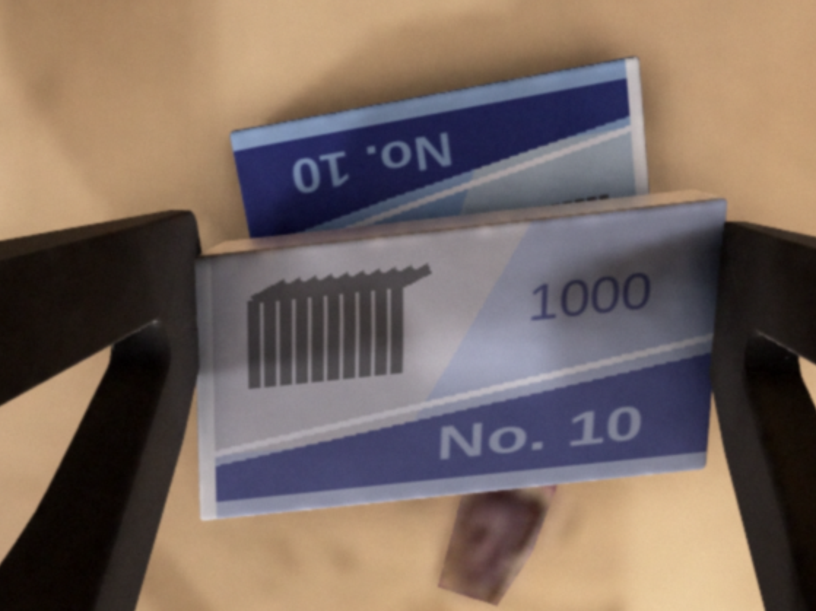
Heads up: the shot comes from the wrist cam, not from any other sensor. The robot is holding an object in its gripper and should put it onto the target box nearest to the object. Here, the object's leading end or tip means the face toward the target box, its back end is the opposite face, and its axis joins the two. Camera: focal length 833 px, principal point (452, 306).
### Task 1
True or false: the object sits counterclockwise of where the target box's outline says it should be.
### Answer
False.
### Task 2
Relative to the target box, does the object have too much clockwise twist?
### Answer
Yes.
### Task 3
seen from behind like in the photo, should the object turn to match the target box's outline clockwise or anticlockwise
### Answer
anticlockwise
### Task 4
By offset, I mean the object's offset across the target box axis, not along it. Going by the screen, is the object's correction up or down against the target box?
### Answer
The correction is up on the screen.
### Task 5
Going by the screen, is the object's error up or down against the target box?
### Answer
The error is down on the screen.
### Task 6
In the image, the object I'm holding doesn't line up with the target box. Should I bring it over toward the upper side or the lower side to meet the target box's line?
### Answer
upper
